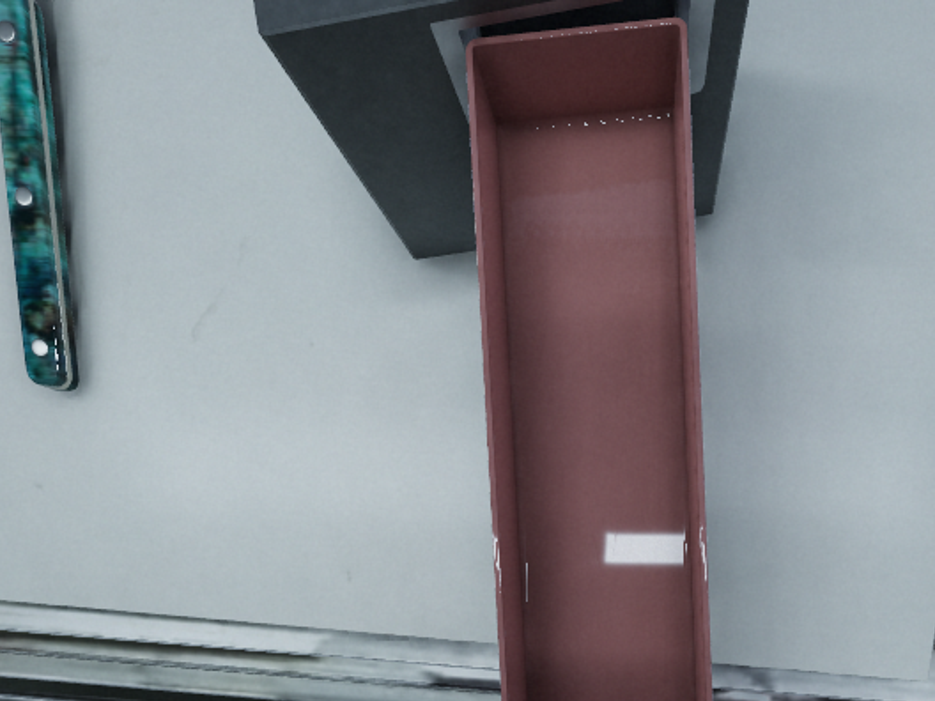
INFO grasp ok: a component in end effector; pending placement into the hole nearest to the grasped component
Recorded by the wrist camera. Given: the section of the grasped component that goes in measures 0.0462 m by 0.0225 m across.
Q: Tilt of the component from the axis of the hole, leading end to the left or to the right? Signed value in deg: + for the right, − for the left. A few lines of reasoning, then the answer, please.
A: Leading end at (580, 75)
50 mm back along its center line: (590, 304)
If it were straight, that would be at (604, 311)
The difference has a component of 12.5 px to the left
At about 4.34 px/mm, that's 12.5 / 4.34 = 2.9 mm
Its rear end leans asin(2.9 / 50) = 3° that way, so its leading end points to the right
Answer: 3

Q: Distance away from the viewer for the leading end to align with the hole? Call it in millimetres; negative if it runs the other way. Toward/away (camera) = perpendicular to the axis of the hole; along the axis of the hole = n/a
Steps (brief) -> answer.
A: Leading end at (580, 75), hole at (579, 60)
Gap along the axis ≈ 2.8 mm
Pushed straight in, it lands at (578, 61)
Its miss has a component of 0.6 px away from the viewer
Scale that way ≈ 3.83 px/mm
Offset = 0.6 / 3.83 = 0.2 mm
Answer: -0.2

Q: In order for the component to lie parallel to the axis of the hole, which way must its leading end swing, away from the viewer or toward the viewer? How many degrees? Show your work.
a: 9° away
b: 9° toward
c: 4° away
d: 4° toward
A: Leading end at (580, 75)
50 mm back along its center line: (590, 304)
If it were straight, that would be at (604, 311)
The difference has a component of 7.2 px toward the viewer
At about 2.02 px/mm, that's 7.2 / 2.02 = 3.6 mm
Its rear end leans asin(3.6 / 50) = 4° that way, so its leading end points away from the viewer
Answer: d

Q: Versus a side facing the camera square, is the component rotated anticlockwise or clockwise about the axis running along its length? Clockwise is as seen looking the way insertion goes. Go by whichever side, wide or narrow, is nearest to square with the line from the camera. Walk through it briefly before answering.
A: Across its leading end, its midline runs from (479, 85) to (682, 65)
Square to the camera, that would run from (478, 80) to (681, 70)
So it's rolled about 3° anticlockwise
Answer: Anticlockwise

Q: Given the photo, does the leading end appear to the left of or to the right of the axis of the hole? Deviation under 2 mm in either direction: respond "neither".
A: neither
